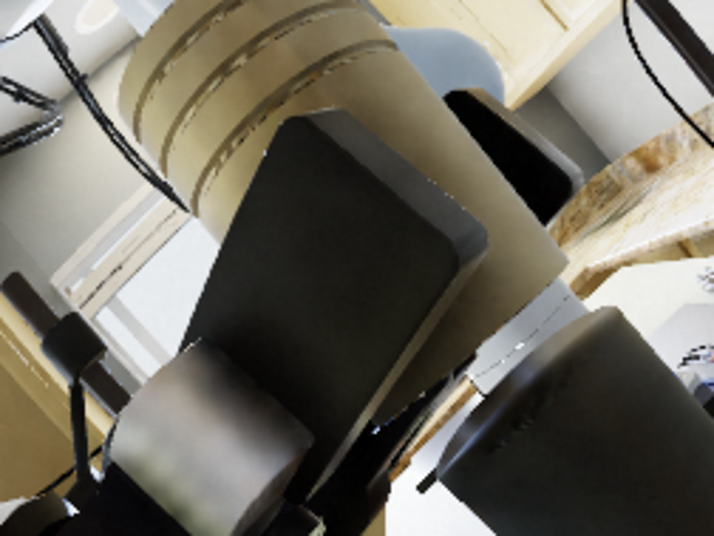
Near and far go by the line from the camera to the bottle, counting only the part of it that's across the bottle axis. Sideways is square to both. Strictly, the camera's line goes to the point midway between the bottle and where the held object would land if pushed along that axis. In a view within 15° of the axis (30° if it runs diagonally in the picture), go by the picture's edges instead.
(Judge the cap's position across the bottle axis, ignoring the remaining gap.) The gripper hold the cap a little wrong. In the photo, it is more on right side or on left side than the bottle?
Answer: Left side

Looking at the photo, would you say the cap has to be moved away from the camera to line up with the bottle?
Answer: No

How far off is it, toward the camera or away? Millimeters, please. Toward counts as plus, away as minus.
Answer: -4 mm

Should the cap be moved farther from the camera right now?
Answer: No

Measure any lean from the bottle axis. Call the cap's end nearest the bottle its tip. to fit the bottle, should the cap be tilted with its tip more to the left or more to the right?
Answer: right

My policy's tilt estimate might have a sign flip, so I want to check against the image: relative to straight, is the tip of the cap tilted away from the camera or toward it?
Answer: The tip is tilted toward the camera.

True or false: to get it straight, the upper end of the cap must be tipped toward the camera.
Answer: True
